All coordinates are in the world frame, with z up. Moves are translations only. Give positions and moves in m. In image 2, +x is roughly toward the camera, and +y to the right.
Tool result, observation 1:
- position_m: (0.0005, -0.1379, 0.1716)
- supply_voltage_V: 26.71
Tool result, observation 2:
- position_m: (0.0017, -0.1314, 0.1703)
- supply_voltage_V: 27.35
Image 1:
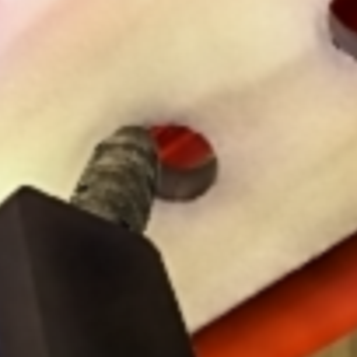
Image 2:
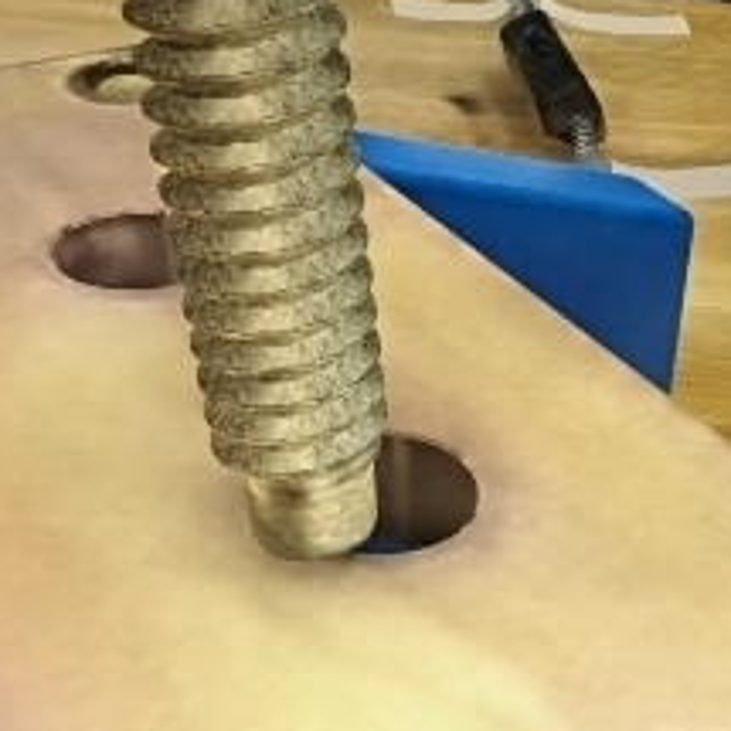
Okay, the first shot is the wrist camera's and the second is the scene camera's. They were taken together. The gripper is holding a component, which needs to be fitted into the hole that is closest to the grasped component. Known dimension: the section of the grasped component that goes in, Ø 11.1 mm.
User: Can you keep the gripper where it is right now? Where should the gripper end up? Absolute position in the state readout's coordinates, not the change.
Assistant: (0.0017, -0.1314, 0.1703)

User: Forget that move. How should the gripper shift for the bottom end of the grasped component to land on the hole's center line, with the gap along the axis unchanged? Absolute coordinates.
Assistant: (-0.0044, -0.1278, 0.1703)

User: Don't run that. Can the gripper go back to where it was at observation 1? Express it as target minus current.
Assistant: (-0.0012, -0.0065, 0.0013)

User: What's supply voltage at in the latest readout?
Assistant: 27.35 V
